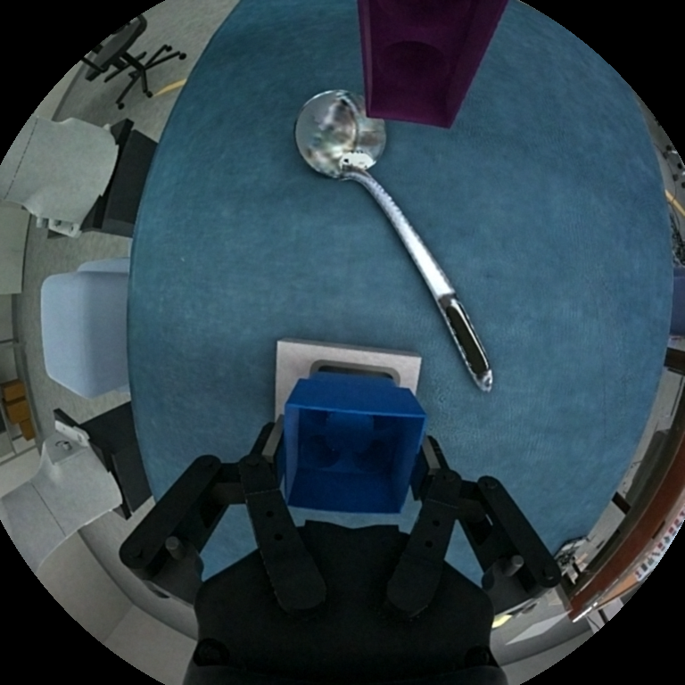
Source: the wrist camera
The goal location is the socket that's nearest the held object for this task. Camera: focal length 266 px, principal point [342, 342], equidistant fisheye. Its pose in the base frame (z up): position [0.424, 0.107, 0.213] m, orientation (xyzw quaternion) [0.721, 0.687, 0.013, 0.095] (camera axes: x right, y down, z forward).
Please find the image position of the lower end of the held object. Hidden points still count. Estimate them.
[348, 416]

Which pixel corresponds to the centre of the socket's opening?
[351, 406]

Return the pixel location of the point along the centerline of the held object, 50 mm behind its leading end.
[349, 460]

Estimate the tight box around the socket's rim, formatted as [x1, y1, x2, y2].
[310, 363, 396, 443]

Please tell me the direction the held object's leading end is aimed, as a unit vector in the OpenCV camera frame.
[0.01, -0.18, 0.98]

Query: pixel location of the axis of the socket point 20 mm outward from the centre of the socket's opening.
[349, 416]

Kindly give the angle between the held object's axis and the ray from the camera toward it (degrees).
26 degrees

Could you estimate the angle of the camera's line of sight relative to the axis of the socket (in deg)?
23 degrees

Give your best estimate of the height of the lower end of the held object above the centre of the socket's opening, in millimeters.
30.8 mm

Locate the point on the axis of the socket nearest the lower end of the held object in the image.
[347, 423]

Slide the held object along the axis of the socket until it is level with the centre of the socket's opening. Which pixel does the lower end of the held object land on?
[352, 399]

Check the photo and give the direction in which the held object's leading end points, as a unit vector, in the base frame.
[-0.03, -0.10, -0.99]

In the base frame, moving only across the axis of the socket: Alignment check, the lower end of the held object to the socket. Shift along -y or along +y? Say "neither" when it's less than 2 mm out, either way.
neither

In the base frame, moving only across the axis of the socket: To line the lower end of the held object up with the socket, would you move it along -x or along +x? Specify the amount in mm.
+x, 5.2 mm

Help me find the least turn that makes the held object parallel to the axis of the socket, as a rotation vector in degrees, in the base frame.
[6, -2, 0]

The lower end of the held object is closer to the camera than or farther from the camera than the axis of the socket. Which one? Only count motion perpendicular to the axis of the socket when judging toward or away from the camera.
closer

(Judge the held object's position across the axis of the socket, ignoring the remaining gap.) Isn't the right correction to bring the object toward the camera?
No

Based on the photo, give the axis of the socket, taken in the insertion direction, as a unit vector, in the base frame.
[0.00, 0.00, -1.00]

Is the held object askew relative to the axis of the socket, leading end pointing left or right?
left

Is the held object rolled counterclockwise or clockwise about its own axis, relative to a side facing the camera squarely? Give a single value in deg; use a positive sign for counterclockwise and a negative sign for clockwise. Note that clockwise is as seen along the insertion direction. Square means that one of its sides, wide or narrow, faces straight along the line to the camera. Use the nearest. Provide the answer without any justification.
-7

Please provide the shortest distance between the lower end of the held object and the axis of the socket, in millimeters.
5.3 mm
